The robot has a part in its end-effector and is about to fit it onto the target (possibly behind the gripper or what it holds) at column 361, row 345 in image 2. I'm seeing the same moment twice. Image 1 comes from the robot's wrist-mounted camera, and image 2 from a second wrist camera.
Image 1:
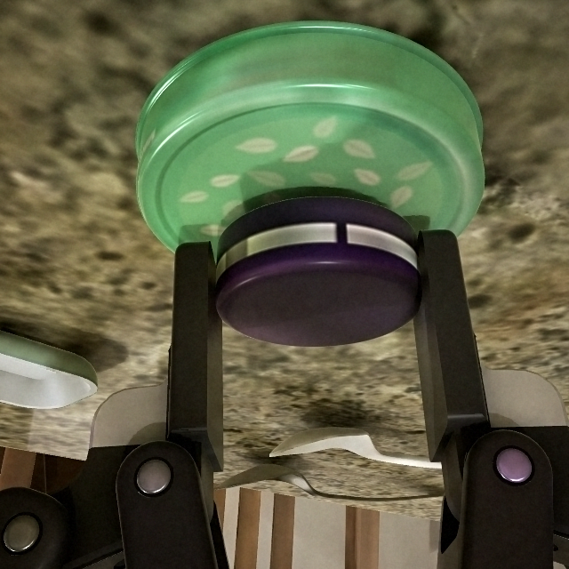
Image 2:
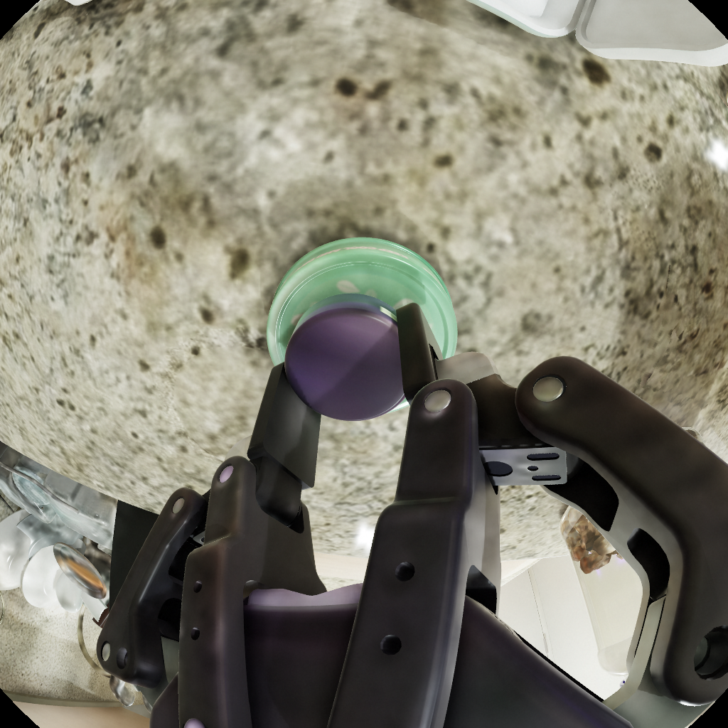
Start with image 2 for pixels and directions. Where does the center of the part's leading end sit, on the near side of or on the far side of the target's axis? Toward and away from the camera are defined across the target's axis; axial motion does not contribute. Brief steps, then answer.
Image 2: leading end at [352, 349], target at [361, 345]
Image 1: leading end at [316, 249], target at [309, 209]
Let g be the gap along the axis, d the offset away from image 2's camera, and s the offset to the right in image 2
s ≈ -3.0 mm
In image 2 it looks 1.6 mm out along the axis: 0.52 g + 0.86 d + 0.02 s = 1.6
In image 1 it looks 8.1 mm out along the axis: 0.82 g - 0.49 d - 0.3 s = 8.1
Solving: g = 7.3 mm, d = -2.5 mm
So: Near side
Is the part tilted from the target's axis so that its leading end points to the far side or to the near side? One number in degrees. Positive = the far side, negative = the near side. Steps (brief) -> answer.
Leading end at [352, 349]
10 mm back along its center line: [350, 366]
If it were straight, that would be at [351, 367]
The difference has a component of 1.2 px to the near side
At about 2.73 px/mm, that's 1.2 / 2.73 = 0.4 mm
Its back end leans asin(0.4 / 10) = 2° that way, so its leading end points to the far side
So: 2
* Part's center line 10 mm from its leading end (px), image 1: [318, 295]
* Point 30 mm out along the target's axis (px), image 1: [312, 348]
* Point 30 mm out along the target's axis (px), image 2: [360, 401]
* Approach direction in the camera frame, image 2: [0.01, -0.56, 0.83]
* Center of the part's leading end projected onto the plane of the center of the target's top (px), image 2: [353, 338]
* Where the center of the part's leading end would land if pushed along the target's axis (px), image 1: [315, 219]
